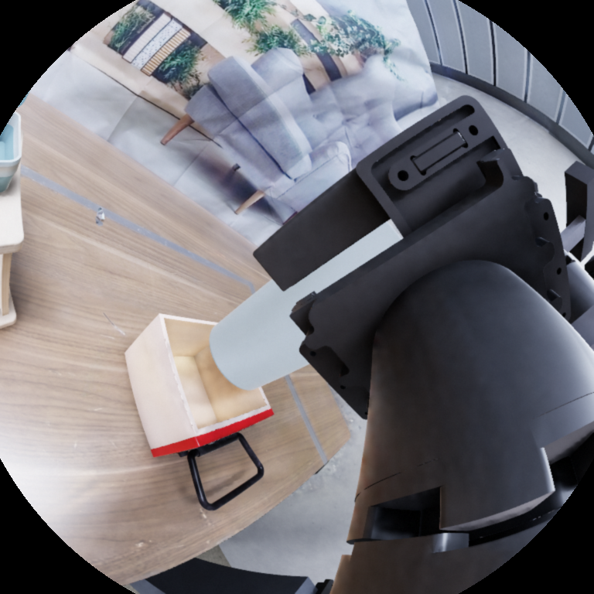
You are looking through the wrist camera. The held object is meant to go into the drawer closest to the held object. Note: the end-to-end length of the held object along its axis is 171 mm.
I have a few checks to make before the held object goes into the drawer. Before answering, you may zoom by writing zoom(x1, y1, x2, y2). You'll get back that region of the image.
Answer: zoom(110, 230, 350, 470)
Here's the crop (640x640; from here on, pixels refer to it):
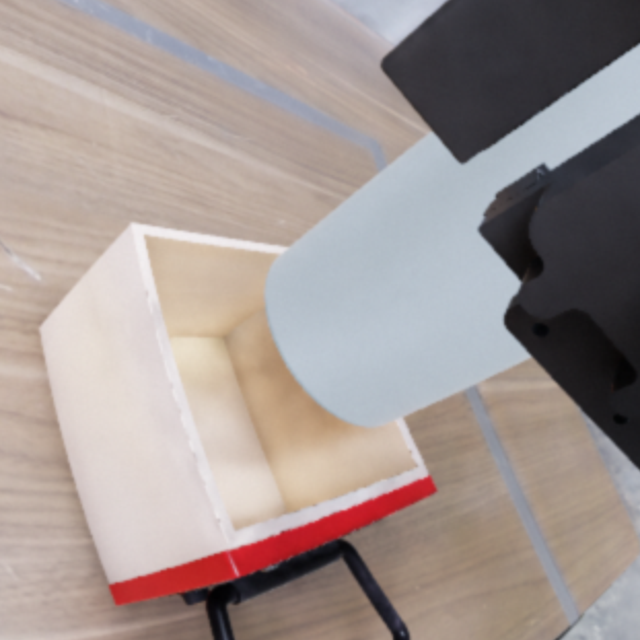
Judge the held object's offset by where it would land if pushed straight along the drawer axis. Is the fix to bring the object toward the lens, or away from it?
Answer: Toward the lens, 5.3 mm.
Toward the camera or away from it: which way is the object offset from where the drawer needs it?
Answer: Away
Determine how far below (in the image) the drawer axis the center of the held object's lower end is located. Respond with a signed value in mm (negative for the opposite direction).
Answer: -0.4
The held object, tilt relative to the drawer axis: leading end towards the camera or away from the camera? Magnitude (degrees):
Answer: towards, 3°
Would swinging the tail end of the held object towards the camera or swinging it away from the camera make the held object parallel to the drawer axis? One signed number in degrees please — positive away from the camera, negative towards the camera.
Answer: -3
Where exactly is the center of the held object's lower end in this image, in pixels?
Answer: (336, 337)
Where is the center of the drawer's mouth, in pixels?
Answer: (288, 368)
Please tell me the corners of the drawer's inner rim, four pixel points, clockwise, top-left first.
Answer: (142, 232), (329, 259), (417, 468), (233, 532)
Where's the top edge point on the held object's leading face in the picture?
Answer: (285, 253)
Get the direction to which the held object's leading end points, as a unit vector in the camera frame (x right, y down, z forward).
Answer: [-0.81, 0.54, 0.21]
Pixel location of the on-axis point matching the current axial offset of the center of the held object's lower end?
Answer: (329, 343)
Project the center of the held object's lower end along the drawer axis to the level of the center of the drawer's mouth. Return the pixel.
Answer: (295, 362)
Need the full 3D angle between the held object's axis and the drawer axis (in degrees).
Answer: 3°
